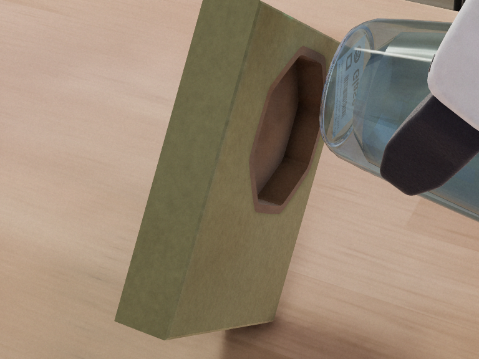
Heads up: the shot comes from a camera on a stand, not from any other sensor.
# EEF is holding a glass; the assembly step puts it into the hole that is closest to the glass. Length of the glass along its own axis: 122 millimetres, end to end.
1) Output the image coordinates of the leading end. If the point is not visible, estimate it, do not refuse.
(345, 85)
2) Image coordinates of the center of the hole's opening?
(290, 132)
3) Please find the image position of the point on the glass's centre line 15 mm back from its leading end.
(382, 95)
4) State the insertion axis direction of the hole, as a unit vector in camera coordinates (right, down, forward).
[-0.88, -0.27, 0.40]
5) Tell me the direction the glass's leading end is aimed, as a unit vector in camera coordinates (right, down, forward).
[-0.88, -0.28, 0.39]
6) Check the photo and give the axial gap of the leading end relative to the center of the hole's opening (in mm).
12
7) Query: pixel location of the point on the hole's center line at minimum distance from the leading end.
(320, 140)
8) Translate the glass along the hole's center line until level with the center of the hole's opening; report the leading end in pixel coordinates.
(316, 78)
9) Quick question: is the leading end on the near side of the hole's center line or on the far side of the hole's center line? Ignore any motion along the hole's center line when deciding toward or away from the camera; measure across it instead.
far side
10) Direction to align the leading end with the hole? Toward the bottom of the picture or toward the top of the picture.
down
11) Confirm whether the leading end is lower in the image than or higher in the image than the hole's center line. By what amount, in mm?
22 mm higher
